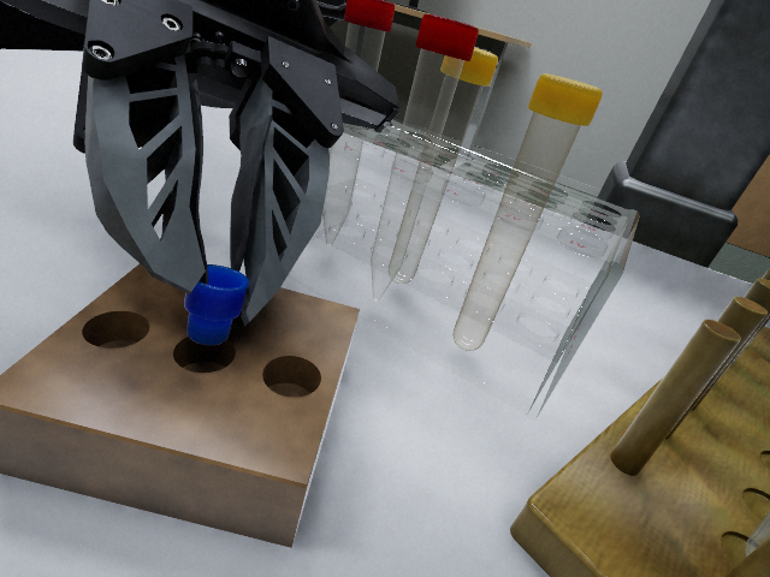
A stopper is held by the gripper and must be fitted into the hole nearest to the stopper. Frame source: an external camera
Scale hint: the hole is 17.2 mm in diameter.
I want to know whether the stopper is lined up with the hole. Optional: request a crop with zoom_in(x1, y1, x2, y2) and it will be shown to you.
zoom_in(120, 270, 270, 420)
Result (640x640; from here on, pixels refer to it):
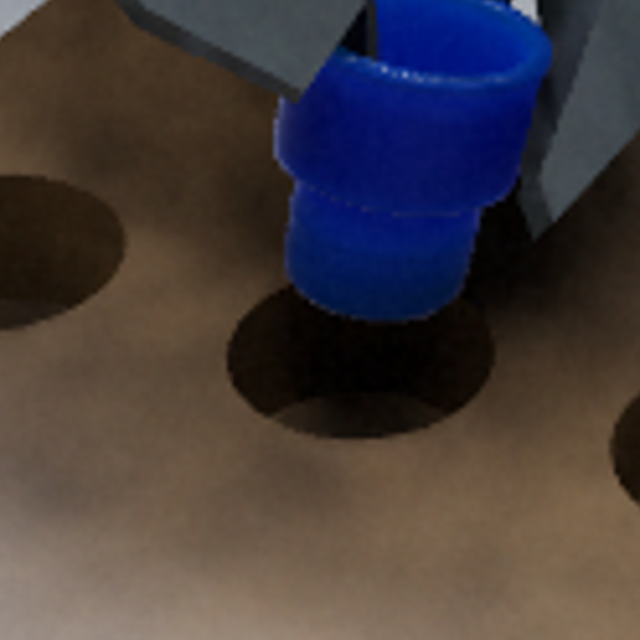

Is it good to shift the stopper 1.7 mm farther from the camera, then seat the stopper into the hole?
Not yet. That move goes the wrong way. Tilt the stopper's upper end 7° left and 9° closer to the camera, pivoting on its leading end. Move the stopper 1.7 mm closer to the camera. Then push it straight in.

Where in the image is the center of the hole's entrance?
(363, 351)

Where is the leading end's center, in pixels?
(372, 283)

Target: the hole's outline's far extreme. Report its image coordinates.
(368, 270)

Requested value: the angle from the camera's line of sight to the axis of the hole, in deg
48°

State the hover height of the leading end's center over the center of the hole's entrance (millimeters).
4.6 mm

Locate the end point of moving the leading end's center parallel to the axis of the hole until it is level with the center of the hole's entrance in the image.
(369, 334)

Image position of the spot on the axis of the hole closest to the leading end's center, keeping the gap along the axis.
(366, 300)

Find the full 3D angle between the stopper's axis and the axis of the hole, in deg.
11°
